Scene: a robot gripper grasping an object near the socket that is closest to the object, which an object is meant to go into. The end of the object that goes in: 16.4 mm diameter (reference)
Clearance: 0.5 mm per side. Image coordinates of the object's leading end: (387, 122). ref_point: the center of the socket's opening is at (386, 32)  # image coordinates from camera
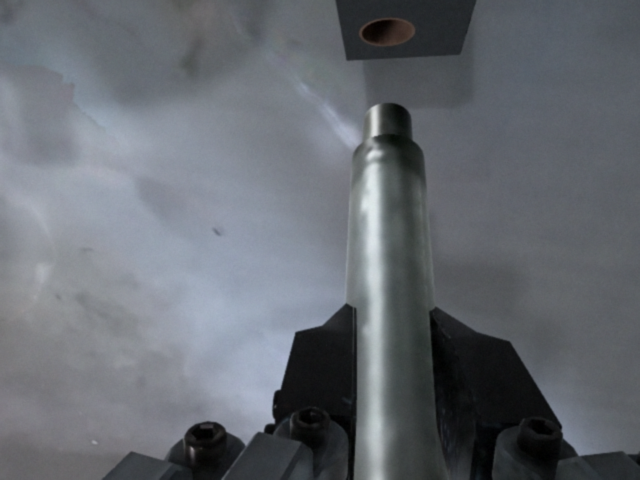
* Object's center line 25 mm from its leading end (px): (387, 175)
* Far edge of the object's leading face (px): (387, 141)
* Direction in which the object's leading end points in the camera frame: [0.07, -0.80, 0.60]
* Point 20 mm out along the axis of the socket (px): (387, 88)
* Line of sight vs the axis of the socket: 62°
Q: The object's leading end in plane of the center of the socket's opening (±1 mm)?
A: No
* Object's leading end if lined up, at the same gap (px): (387, 124)
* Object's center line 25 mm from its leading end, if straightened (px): (387, 195)
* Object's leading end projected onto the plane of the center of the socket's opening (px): (386, 30)
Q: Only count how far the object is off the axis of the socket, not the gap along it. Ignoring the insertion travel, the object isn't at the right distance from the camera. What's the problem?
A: It's too close to the camera.
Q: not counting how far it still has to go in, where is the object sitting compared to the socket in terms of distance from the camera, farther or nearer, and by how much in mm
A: nearer, 2 mm
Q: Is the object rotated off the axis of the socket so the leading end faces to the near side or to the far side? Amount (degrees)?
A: 31° to the far side
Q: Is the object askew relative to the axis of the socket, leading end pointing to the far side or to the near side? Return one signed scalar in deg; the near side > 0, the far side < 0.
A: -31
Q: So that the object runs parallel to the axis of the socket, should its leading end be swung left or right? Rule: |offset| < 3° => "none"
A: none
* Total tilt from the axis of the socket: 31°
